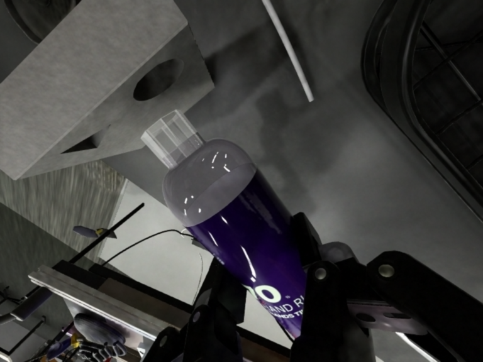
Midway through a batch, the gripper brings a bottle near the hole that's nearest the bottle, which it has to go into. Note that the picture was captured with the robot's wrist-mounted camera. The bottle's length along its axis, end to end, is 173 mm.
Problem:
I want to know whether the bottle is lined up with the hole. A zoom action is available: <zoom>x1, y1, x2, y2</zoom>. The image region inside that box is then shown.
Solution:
<zoom>10, 0, 310, 300</zoom>
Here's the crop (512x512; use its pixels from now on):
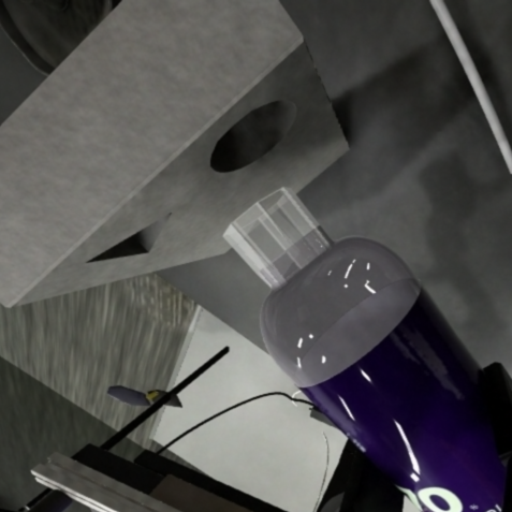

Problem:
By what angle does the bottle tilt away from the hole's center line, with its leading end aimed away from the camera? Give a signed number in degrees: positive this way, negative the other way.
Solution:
-3.0

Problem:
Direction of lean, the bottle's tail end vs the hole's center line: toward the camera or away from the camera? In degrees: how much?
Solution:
away, 3.0°

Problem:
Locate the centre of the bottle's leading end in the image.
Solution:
x=257, y=211

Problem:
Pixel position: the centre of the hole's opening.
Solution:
x=255, y=138

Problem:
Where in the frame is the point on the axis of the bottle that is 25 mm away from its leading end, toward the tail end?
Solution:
x=319, y=285

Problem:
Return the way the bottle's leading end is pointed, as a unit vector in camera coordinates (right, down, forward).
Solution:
[-0.58, -0.75, -0.30]

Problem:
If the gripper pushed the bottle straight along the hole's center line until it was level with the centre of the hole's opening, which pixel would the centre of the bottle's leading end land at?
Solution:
x=220, y=166

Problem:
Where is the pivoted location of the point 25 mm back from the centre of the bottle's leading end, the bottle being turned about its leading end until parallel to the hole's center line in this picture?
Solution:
x=320, y=285
